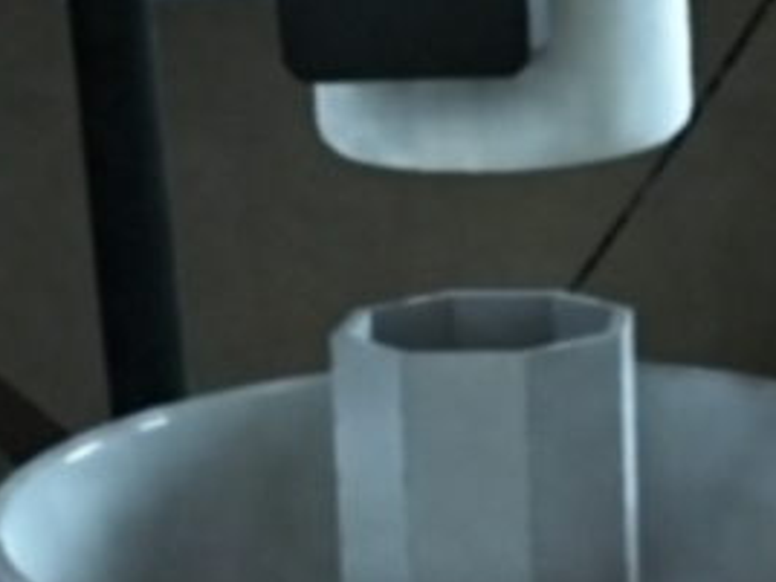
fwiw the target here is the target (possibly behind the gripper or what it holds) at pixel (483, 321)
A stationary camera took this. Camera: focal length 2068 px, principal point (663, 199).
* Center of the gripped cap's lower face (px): (506, 134)
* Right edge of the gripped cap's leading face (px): (689, 125)
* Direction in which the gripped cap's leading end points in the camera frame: [0.03, 0.97, 0.24]
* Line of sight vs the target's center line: 77°
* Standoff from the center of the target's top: 17.8 mm
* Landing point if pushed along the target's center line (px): (512, 322)
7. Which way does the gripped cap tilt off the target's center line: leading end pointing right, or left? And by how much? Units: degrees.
Right, 1°
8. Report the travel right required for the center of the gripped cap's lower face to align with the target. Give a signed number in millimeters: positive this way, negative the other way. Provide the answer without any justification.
-2.8
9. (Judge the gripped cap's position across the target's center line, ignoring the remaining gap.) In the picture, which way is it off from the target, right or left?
right
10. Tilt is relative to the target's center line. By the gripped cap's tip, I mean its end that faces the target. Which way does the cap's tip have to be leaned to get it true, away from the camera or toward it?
Toward
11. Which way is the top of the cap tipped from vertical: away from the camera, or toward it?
toward
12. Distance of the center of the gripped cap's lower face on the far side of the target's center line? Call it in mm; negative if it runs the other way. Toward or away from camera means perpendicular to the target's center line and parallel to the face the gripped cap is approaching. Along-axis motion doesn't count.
-0.9
